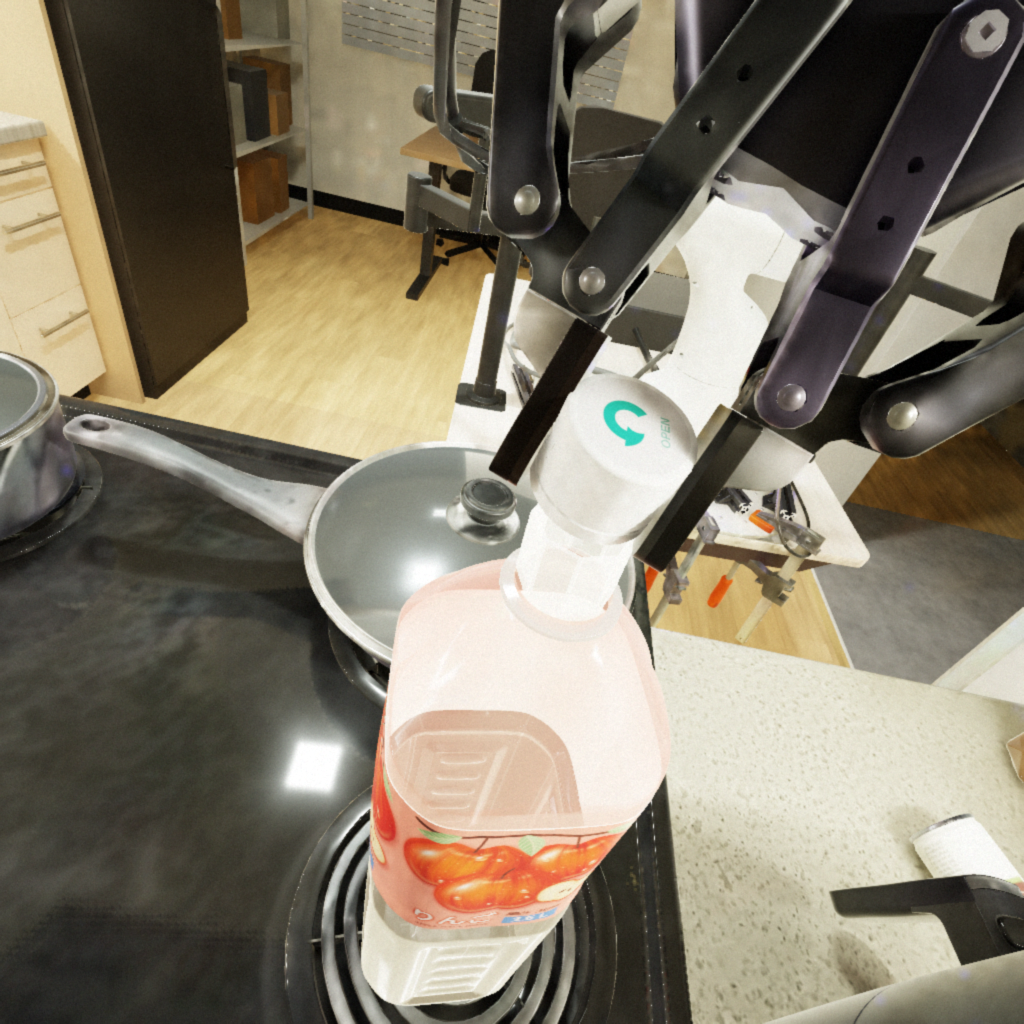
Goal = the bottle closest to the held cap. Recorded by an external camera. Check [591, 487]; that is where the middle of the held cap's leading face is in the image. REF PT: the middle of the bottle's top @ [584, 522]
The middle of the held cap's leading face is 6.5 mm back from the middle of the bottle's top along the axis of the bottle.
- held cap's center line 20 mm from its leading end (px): [628, 433]
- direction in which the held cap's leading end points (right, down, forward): [-0.28, 0.54, 0.79]
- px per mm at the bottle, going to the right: 4.2
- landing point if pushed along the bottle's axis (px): [584, 508]
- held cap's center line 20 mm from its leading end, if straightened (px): [617, 416]
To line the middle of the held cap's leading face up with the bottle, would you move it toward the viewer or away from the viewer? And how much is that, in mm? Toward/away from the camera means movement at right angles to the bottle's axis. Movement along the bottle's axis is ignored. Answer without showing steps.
toward, 5 mm
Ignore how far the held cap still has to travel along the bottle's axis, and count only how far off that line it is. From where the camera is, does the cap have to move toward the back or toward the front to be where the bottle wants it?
front
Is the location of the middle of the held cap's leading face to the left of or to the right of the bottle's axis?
left
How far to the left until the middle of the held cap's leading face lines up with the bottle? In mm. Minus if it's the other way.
-1
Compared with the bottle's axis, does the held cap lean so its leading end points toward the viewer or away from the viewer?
away
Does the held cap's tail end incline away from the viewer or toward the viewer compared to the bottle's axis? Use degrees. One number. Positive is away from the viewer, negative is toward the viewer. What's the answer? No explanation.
-12
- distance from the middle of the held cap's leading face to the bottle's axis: 6 mm
